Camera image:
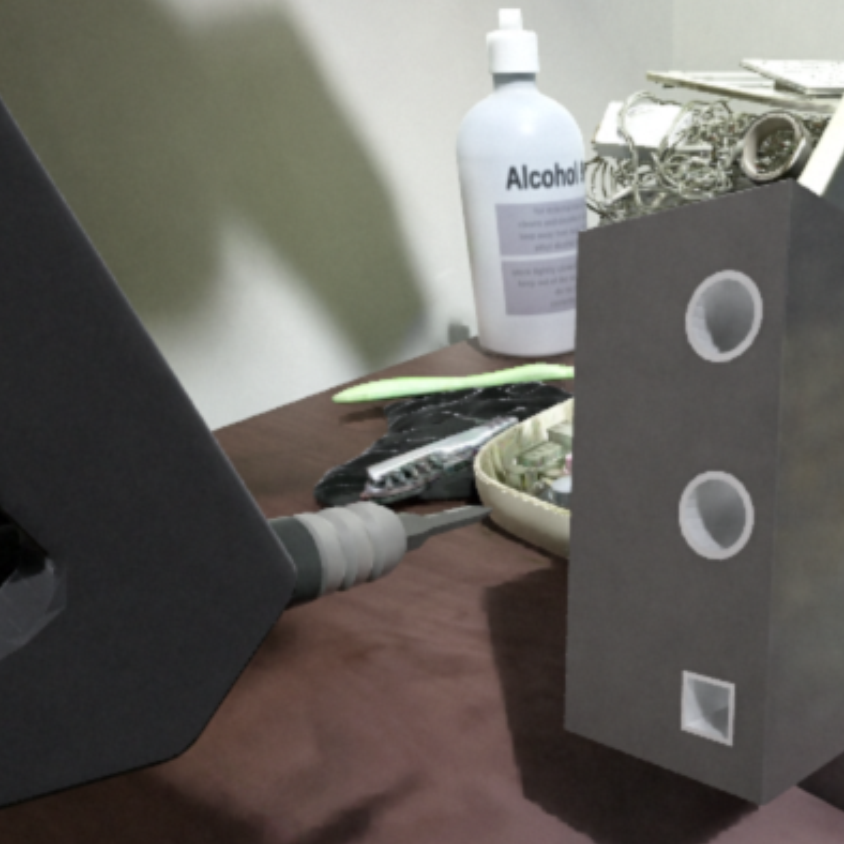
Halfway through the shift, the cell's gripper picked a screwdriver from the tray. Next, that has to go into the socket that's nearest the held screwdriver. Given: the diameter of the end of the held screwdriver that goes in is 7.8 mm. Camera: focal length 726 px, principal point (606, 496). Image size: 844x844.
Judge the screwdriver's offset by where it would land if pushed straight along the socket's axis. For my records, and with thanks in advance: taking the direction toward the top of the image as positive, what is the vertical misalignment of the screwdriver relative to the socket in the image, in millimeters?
+2.6 mm
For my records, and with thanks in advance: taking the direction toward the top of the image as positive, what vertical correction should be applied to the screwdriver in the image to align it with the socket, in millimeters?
-2.6 mm
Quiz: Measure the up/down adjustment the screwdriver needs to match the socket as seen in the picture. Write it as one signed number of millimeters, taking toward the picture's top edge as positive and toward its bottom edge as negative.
-2.6 mm
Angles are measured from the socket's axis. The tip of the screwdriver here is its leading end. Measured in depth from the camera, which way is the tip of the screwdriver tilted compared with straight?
Away from the camera
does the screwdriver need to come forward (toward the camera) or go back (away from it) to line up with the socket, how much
forward, 7.6 mm
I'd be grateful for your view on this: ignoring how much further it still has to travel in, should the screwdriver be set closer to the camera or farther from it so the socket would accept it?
closer
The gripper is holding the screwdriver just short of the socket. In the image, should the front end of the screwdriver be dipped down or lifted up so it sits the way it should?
down
